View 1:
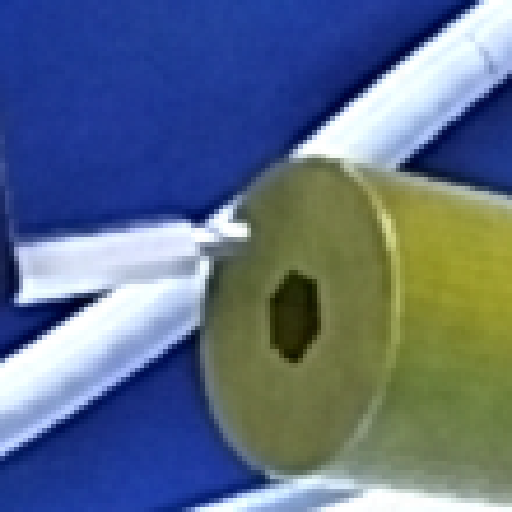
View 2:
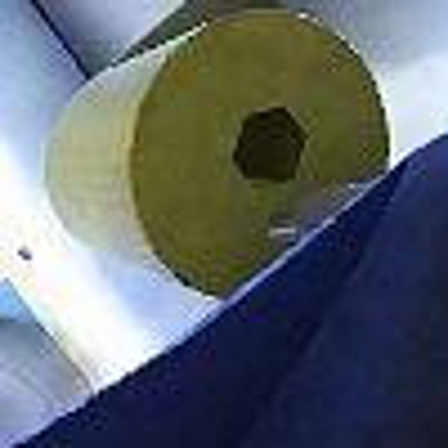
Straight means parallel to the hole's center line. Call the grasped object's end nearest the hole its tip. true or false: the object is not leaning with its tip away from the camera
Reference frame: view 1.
true
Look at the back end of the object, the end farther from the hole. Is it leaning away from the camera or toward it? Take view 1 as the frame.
Away
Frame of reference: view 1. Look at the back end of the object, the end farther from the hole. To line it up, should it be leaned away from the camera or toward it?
Toward it
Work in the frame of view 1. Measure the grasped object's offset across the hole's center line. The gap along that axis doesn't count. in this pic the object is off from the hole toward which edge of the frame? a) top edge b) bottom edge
a
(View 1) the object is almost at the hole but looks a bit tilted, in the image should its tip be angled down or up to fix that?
its tip should be angled down.
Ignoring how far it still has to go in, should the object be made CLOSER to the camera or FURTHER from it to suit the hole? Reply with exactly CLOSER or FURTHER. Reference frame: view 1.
CLOSER
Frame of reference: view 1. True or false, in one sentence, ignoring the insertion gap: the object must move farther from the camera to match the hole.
False, it must not move farther from the camera.
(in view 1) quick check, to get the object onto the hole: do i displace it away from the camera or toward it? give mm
toward the camera, 4.5 mm
